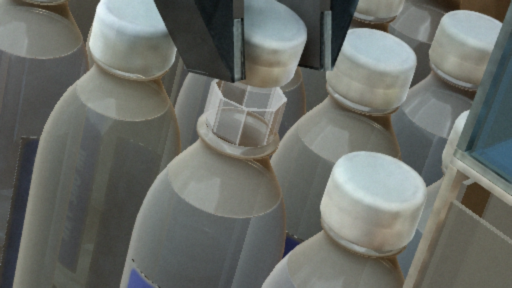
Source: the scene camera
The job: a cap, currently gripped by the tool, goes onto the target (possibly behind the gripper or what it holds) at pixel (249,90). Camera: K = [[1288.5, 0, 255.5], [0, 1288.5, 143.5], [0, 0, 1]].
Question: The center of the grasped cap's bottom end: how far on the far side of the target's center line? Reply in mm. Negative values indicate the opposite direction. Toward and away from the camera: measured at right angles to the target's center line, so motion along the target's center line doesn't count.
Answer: 5.4
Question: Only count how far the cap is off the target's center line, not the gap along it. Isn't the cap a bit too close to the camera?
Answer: No
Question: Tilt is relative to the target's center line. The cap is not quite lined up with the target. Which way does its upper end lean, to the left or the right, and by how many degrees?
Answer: To the right, 4°
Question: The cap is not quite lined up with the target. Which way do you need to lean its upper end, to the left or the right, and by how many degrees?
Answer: To the left, 4°
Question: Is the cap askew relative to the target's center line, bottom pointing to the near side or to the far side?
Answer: far side
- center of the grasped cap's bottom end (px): (249,60)
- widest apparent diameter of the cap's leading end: 93 px
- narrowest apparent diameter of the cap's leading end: 48 px
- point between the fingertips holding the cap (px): (258,67)
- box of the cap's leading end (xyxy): [204, 33, 293, 88]
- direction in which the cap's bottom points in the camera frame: [-0.30, 0.77, 0.56]
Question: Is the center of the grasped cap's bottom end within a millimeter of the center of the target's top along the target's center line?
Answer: no
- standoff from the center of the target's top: 8.6 mm
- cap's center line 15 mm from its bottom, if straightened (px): (259,23)
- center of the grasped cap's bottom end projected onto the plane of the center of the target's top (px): (243,81)
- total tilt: 5°
